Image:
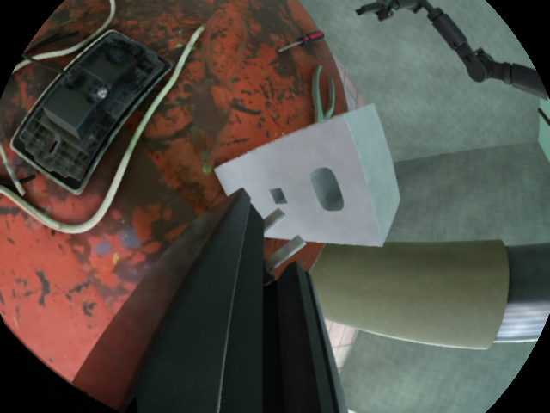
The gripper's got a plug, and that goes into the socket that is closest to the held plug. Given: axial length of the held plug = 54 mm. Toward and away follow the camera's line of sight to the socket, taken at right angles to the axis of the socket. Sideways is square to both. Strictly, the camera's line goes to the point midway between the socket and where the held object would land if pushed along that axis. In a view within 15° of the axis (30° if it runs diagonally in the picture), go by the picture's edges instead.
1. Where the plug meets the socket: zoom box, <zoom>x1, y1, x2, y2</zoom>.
<zoom>210, 90, 380, 260</zoom>
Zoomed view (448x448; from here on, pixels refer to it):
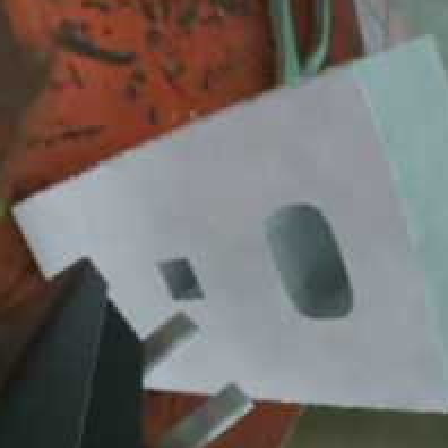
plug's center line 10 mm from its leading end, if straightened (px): (169, 405)
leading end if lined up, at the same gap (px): (197, 372)
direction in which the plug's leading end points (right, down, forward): [0.79, -0.61, 0.06]

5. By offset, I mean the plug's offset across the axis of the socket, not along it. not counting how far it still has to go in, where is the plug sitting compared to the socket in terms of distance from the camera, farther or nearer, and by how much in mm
nearer, 6 mm
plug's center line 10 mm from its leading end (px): (157, 406)
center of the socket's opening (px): (308, 264)
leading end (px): (218, 358)

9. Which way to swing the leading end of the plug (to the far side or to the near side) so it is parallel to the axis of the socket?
far side

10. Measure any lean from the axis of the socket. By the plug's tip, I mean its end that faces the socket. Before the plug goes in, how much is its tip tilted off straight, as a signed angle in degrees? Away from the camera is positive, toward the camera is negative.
-32°

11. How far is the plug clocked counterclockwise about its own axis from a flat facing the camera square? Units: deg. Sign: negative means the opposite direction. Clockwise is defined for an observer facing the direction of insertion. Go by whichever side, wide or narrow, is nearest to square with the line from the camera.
-30
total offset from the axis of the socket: 6 mm
